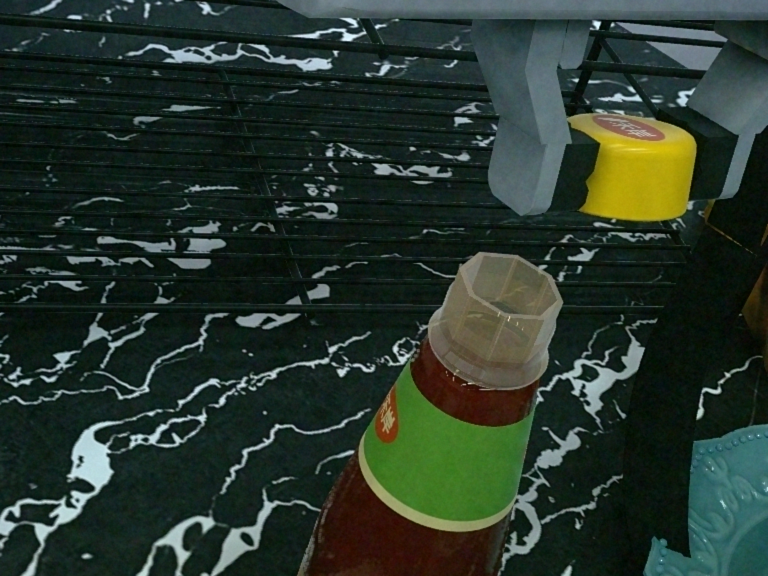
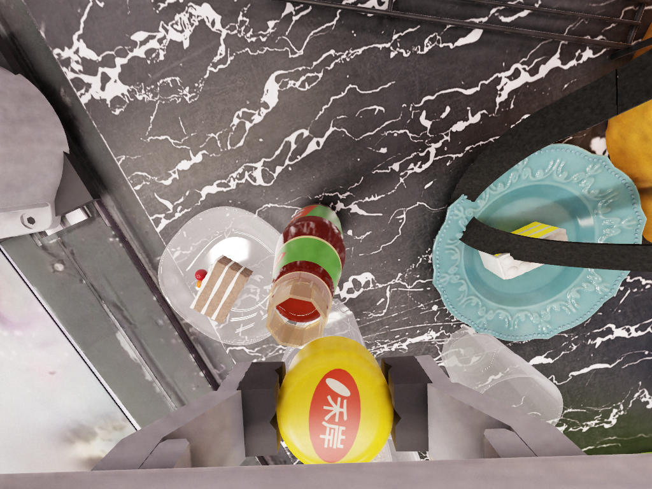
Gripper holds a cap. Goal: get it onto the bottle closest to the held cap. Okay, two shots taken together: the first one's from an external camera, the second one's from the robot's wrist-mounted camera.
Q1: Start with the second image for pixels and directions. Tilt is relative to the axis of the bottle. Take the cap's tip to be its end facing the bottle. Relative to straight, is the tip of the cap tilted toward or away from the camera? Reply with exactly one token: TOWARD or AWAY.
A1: AWAY
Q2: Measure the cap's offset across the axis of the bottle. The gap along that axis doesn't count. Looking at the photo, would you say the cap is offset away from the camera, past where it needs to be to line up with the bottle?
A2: Yes
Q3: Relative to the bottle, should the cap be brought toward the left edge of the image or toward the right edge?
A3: It should be brought toward the left edge.
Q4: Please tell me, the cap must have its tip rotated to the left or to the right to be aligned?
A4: To the left.
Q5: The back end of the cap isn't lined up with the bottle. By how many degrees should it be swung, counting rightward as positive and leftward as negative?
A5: +3°
